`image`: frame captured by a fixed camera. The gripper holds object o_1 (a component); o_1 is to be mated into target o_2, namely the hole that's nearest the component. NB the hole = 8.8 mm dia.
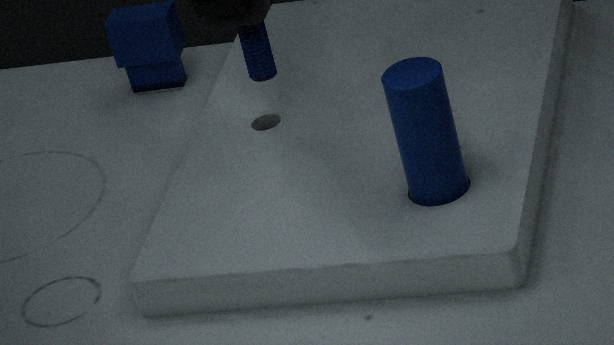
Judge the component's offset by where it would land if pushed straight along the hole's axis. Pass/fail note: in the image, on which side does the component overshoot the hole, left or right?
Right
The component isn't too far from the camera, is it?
No, it isn't.
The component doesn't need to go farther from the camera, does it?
Yes, it does.
